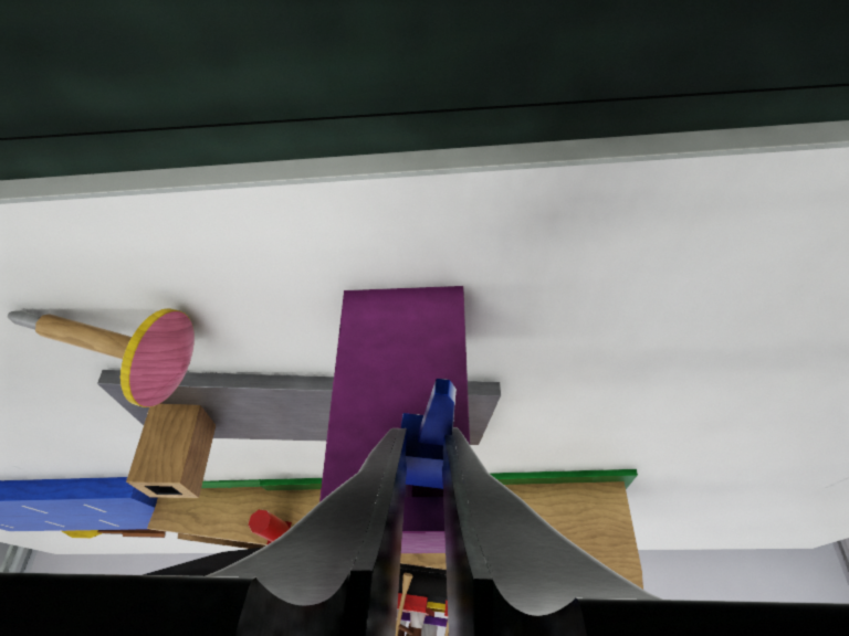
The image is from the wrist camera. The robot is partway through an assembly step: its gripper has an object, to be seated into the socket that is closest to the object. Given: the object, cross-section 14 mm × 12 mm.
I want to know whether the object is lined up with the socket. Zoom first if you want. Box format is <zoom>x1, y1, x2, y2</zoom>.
<zoom>360, 380, 480, 500</zoom>
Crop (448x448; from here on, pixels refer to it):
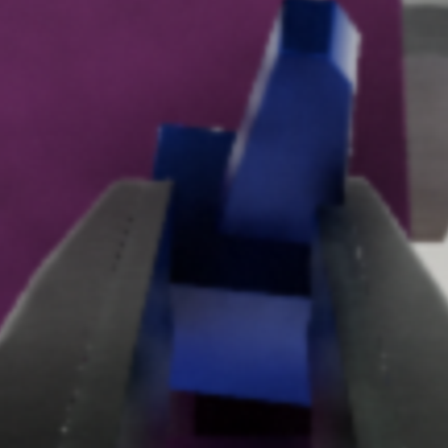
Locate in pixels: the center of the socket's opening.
(254, 347)
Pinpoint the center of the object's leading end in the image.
(249, 325)
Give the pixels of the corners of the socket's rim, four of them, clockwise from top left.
(159, 264), (351, 261), (356, 435), (153, 437)
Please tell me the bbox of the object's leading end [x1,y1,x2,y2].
[155, 246, 340, 408]
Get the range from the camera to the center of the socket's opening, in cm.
16.6 cm
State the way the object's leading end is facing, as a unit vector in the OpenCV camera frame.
[0.02, 0.55, 0.83]
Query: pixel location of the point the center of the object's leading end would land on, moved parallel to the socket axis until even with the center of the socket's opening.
(250, 328)
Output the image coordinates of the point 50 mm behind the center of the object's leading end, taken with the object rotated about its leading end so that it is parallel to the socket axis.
(190, 86)
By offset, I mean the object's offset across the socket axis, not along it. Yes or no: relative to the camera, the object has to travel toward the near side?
Yes
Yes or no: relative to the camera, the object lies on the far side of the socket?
Yes
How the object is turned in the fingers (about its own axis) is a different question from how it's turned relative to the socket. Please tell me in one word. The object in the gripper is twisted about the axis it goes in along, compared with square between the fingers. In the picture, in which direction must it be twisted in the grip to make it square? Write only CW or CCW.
CCW
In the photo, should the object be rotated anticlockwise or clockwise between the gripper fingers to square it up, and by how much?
It should be rotated 6° anticlockwise between the fingers.
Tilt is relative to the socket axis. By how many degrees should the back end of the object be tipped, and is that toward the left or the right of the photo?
4°, toward the left.
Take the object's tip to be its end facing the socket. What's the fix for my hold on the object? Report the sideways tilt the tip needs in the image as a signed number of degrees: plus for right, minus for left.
4°
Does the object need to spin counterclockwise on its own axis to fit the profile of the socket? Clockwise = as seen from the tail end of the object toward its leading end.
yes
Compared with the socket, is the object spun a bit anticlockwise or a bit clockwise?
clockwise
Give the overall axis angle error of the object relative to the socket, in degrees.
4 deg
